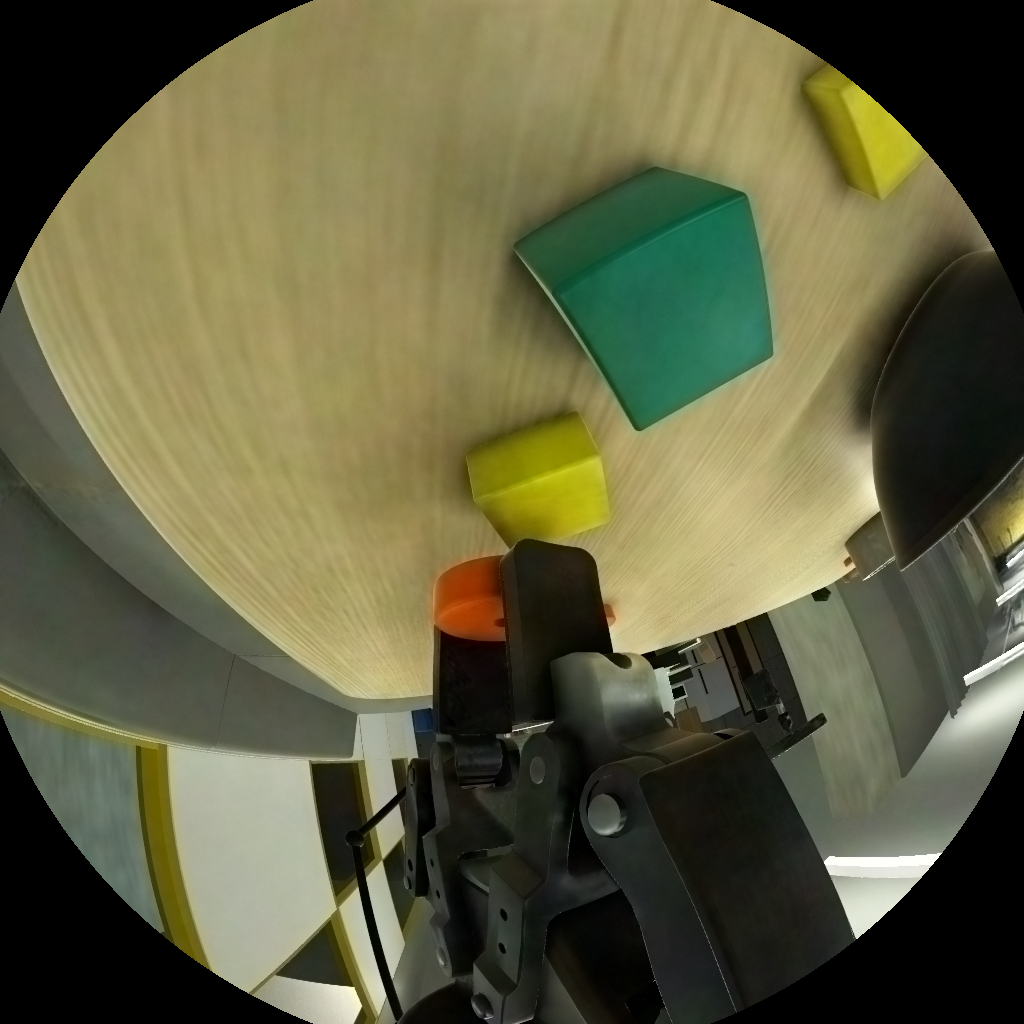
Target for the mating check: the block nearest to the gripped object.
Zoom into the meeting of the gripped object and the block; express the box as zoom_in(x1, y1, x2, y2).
zoom_in(260, 290, 670, 700)
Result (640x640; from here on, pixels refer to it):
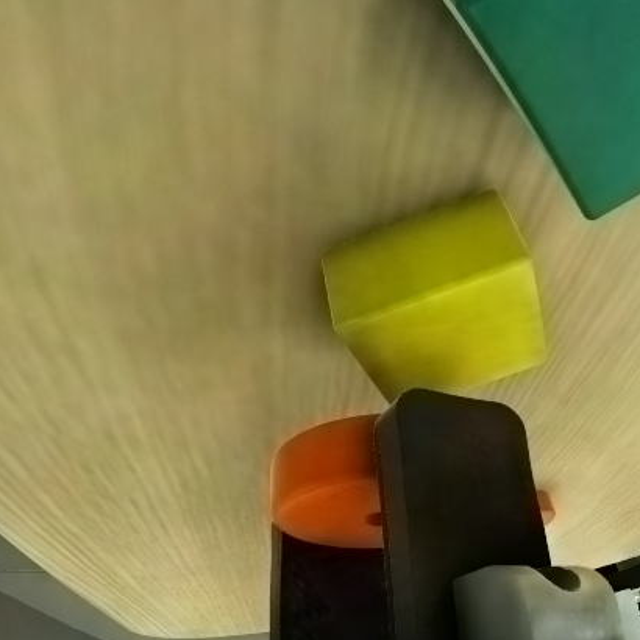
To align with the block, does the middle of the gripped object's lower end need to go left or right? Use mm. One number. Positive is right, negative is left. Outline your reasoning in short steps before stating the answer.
Leading end at (380, 462), block at (454, 348)
Gap along the axis ≈ 11.6 mm
Pushed straight on, it lands at (368, 403)
Its miss has a component of 97.9 px left
Scale that way ≈ 5.85 px/mm
Offset = 97.9 / 5.85 = 16.7 mm
Final answer: 16.7
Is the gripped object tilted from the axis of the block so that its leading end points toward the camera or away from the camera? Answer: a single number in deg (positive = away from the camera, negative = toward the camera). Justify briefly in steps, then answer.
Leading end at (380, 462)
10 mm back along its center line: (384, 517)
If it were straight, that would be at (393, 516)
The difference has a component of 0.5 px toward the camera
At about 1.96 px/mm, that's 0.5 / 1.96 = 0.3 mm
Its rear end leans asin(0.3 / 10) = 2° that way, so its leading end points away from the camera
Final answer: 2
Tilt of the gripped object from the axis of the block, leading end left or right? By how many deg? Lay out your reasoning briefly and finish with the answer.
Leading end at (380, 462)
10 mm back along its center line: (384, 517)
If it were straight, that would be at (393, 516)
The difference has a component of 8.0 px left
At about 6.14 px/mm, that's 8.0 / 6.14 = 1.3 mm
Its rear end leans asin(1.3 / 10) = 7° that way, so its leading end points right
Final answer: right, 7°
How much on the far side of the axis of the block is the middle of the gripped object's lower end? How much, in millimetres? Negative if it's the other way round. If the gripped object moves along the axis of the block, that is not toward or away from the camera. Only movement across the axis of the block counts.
10.4
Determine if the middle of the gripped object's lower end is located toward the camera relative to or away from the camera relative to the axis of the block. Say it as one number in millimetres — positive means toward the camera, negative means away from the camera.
-10.4
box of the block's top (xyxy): [331, 257, 549, 416]
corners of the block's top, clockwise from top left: (331, 330), (533, 257), (549, 362), (395, 416)
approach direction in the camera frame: [-0.21, -0.80, 0.56]
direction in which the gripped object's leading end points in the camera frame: [-0.07, -0.82, 0.57]
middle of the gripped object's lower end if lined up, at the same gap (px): (474, 409)
